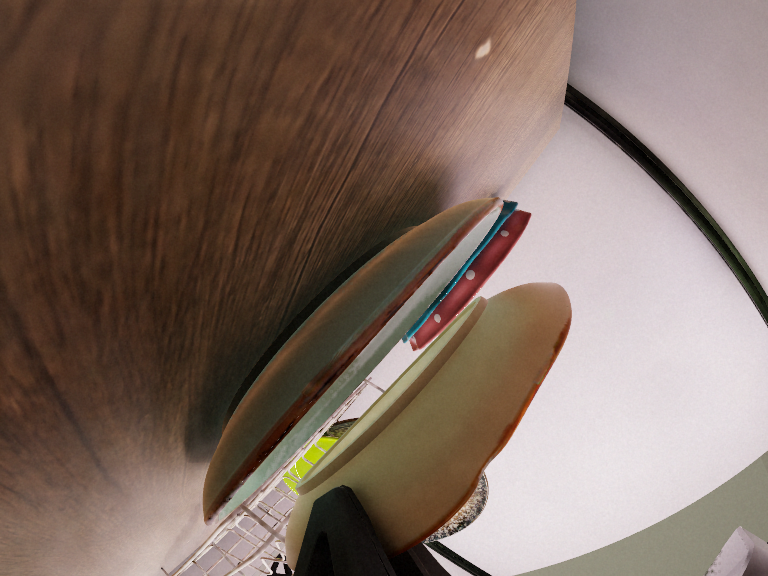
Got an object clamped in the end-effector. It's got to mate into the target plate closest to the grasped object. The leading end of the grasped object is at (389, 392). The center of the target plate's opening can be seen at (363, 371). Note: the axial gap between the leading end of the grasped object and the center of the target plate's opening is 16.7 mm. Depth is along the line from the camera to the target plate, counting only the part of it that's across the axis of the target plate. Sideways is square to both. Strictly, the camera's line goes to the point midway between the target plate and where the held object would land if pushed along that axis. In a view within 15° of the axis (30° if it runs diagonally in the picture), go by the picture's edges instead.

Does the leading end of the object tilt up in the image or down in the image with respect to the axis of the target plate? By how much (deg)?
2 degrees up
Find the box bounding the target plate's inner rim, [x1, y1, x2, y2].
[216, 209, 495, 515]
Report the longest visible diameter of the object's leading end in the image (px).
268
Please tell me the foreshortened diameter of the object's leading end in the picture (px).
14
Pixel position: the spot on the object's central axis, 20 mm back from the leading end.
(416, 417)
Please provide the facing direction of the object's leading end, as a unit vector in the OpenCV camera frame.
[-0.72, -0.67, 0.18]
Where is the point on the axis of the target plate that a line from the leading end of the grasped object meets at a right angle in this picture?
(389, 394)
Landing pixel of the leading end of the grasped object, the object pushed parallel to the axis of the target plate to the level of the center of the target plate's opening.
(365, 371)
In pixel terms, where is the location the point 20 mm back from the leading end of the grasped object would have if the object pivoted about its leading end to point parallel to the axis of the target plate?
(417, 416)
